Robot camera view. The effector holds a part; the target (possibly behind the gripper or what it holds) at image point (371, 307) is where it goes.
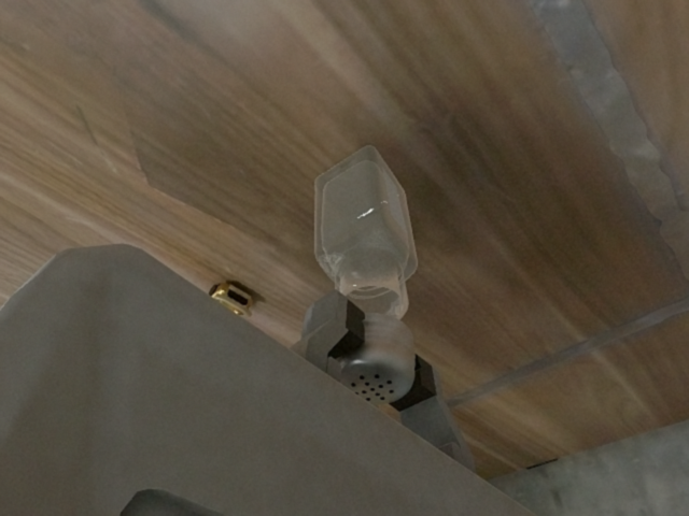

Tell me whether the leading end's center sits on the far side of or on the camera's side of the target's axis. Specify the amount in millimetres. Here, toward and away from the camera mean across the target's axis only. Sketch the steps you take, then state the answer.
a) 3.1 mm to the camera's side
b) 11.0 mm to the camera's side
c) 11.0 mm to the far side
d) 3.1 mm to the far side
Leading end at [373, 341], target at [371, 307]
Gap along the axis ≈ 9.1 mm
Pushed straight on, it lands at [371, 324]
Its miss has a component of 17.0 px away from the camera
Scale that way ≈ 1.55 px/mm
Offset = 17.0 / 1.55 = 11.0 mm
So: c
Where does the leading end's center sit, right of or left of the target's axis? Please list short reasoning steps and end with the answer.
Leading end at [373, 341], target at [371, 307]
Gap along the axis ≈ 9.1 mm
Pushed straight on, it lands at [371, 324]
Its miss has a component of 1.8 px left
Scale that way ≈ 2.41 px/mm
Offset = 1.8 / 2.41 = 0.7 mm
So: left
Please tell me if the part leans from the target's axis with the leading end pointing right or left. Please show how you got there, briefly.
Leading end at [373, 341]
20 mm back along its center line: [372, 383]
If it were straight, that would be at [377, 386]
The difference has a component of 4.2 px left
At about 2.72 px/mm, that's 4.2 / 2.72 = 1.5 mm
Its tail end leans asin(1.5 / 20) = 4° that way, so its leading end points right
So: right
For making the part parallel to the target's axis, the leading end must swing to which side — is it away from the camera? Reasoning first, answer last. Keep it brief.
Leading end at [373, 341]
20 mm back along its center line: [372, 383]
If it were straight, that would be at [377, 386]
The difference has a component of 2.8 px towards the camera
At about 1.43 px/mm, that's 2.8 / 1.43 = 2.0 mm
Its tail end leans asin(2.0 / 20) = 6° that way, so its leading end points away from the camera
So: no
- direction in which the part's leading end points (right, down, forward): [0.07, -0.60, 0.80]
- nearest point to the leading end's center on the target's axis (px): [373, 324]
